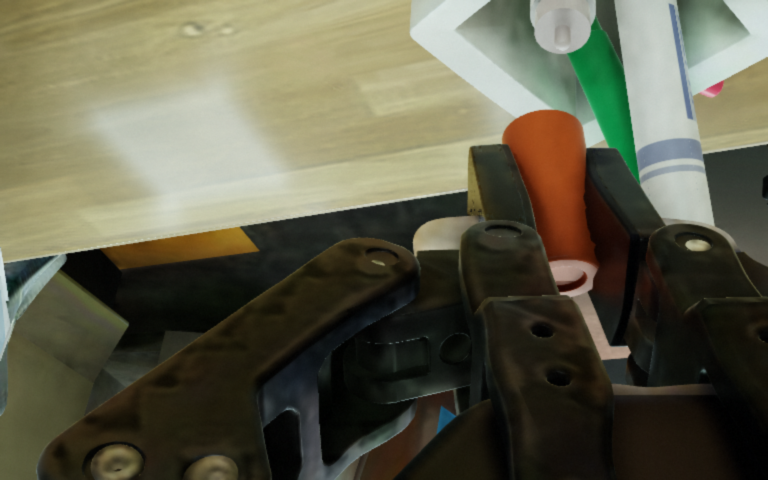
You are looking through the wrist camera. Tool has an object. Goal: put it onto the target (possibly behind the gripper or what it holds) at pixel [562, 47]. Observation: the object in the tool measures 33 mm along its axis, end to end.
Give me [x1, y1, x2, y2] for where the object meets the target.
[360, 0, 640, 280]
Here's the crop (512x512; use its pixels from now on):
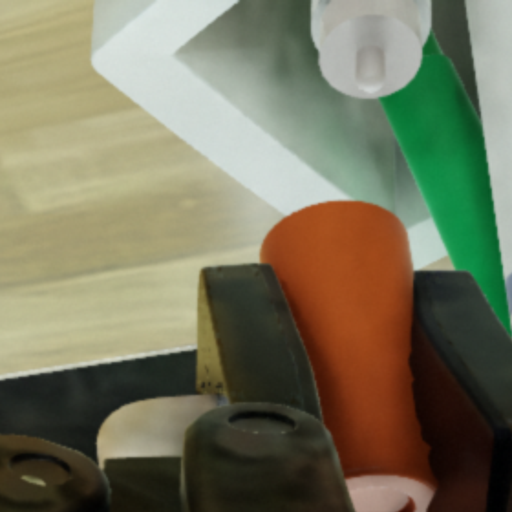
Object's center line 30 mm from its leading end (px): [365, 485]
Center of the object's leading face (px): [333, 248]
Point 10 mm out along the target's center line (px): [373, 150]

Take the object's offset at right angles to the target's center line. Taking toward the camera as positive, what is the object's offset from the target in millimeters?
2 mm
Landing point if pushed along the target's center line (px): [328, 77]
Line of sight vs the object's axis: 51°

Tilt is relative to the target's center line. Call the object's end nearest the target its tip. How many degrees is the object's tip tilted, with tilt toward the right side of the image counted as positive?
-5°
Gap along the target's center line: 26 mm
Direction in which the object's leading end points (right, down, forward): [0.00, -0.84, 0.55]
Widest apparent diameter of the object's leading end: 151 px
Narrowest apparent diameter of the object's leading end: 94 px
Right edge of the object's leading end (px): [408, 238]
